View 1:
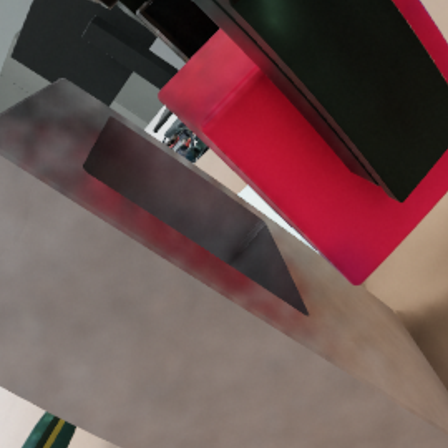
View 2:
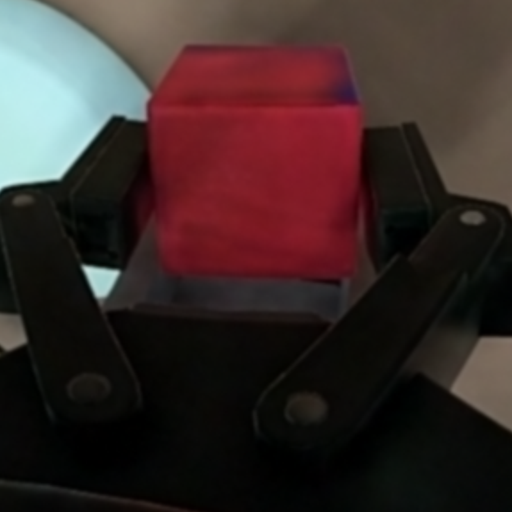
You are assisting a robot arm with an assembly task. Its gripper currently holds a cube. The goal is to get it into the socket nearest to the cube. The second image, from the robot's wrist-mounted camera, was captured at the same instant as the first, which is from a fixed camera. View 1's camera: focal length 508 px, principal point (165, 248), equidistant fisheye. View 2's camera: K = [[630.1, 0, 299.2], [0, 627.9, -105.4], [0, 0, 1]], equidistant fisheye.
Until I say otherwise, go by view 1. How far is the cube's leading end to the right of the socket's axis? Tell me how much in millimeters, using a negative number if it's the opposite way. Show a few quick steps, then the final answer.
Leading end at (248, 183), socket at (197, 201)
Gap along the axis ≈ 10.5 mm
Pushed straight in, it lands at (221, 217)
Its miss has a component of 28.8 px to the right
Scale that way ≈ 4.28 px/mm
Offset = 28.8 / 4.28 = 6.7 mm
So: 6.7
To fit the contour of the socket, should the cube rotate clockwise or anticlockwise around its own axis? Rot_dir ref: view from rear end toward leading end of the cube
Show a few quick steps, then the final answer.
Across its leading end, its midline runs from (171, 108) to (311, 246)
Matched to the socket, that would run from (169, 107) to (316, 251)
So it's rolled about 7° anticlockwise
So: clockwise
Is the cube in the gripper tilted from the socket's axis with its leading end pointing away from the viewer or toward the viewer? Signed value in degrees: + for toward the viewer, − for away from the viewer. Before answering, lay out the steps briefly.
If it were straight, the cube would be seen about 82° from end-on
It's seen about 92° from end-on
Its rear end leans 92 - 82 = 10° away from the viewer, so its leading end points toward the viewer
So: 10
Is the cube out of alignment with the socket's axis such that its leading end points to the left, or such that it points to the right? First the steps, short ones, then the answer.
Leading end at (248, 183)
10 mm back along its center line: (278, 152)
If it were straight, that would be at (275, 149)
The difference has a component of 4.3 px to the right
At about 4.36 px/mm, that's 4.3 / 4.36 = 1.0 mm
Its rear end leans asin(1.0 / 10) = 6° that way, so its leading end points to the left
So: left
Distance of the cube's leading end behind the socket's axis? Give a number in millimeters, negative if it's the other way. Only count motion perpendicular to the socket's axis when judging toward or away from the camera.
2.5
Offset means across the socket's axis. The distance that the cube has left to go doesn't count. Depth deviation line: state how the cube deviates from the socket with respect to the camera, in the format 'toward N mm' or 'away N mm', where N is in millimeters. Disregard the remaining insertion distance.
away 2.5 mm
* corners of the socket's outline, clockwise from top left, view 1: (110, 115), (265, 221), (311, 319), (80, 168)
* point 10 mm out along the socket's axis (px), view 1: (223, 167)
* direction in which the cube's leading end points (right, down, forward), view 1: [-0.68, 0.71, 0.18]
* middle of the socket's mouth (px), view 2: (256, 271)
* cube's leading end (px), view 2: (262, 230)
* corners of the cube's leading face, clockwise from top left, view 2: (190, 186), (343, 188), (356, 281), (160, 276)
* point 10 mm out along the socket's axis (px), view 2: (259, 247)
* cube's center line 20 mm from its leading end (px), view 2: (260, 170)
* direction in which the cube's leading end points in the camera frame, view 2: [0.00, 1.00, 0.03]
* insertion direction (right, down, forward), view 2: [-0.12, 0.97, 0.19]
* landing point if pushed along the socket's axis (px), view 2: (259, 255)
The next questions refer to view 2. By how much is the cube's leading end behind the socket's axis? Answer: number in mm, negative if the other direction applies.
7.2
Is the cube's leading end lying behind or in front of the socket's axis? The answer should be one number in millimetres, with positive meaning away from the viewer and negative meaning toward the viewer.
7.2
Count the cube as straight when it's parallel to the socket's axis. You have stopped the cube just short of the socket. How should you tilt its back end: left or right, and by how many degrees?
Right, 7°
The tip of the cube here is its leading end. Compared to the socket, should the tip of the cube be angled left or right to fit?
Left.
